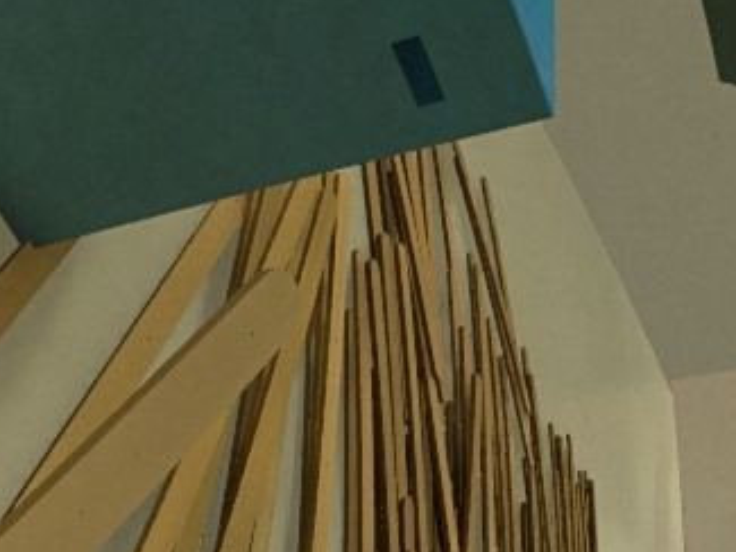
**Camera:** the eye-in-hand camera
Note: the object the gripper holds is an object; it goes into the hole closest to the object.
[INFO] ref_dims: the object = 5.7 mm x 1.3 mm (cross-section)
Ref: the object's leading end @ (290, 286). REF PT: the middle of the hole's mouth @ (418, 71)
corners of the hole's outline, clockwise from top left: (390, 43), (419, 34), (446, 100), (417, 107)
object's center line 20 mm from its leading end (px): (154, 429)
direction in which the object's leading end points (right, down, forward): [0.56, -0.50, 0.66]
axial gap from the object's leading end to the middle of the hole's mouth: 28 mm
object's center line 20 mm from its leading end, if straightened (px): (217, 468)
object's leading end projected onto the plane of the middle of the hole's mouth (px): (353, 121)
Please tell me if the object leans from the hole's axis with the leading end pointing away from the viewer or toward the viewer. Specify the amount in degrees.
away, 3°
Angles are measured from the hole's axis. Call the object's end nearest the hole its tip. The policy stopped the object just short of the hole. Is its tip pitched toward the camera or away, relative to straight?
Its tip is pitched away from the camera.
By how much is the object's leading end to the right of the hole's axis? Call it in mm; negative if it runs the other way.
-5
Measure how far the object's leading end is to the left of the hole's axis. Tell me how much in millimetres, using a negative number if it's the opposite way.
5
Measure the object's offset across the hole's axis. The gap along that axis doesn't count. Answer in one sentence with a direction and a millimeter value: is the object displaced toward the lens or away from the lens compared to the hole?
It is displaced 8 mm away from the lens.
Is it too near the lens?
No
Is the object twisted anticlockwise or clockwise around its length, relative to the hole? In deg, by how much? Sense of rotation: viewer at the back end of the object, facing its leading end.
clockwise, 1°
